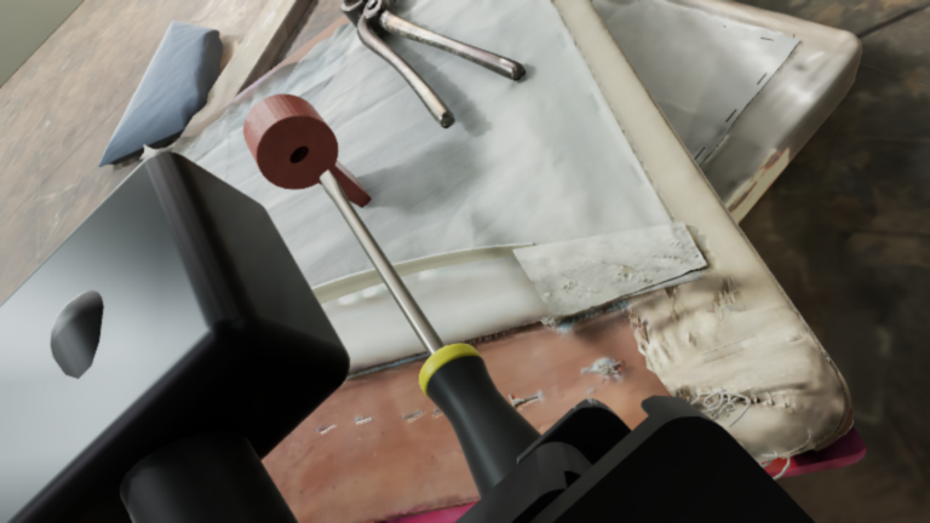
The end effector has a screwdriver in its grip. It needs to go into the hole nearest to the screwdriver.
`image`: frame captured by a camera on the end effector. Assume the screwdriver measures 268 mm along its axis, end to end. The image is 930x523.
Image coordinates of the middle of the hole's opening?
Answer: [299, 154]
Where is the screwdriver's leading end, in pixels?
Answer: [323, 174]
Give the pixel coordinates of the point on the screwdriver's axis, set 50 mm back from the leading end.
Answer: [353, 220]
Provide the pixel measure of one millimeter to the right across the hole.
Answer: 1.7
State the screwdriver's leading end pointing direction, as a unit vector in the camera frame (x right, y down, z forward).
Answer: [-0.49, -0.60, 0.64]
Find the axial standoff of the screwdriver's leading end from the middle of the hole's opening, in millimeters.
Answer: 28 mm
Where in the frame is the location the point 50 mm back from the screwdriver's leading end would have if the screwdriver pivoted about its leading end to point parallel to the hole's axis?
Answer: [355, 220]
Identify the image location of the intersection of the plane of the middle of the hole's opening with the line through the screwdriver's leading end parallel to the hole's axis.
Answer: [308, 151]
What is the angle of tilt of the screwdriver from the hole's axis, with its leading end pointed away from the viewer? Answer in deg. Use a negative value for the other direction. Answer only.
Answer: 1
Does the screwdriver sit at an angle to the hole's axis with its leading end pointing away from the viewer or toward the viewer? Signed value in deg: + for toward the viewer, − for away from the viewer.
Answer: -1
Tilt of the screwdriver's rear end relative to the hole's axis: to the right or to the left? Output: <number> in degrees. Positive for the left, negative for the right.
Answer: 1
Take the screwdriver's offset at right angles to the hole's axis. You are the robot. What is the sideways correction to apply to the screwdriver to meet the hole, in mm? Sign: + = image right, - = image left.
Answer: -6 mm
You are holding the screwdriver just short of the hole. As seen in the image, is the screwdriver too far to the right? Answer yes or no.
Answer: Yes
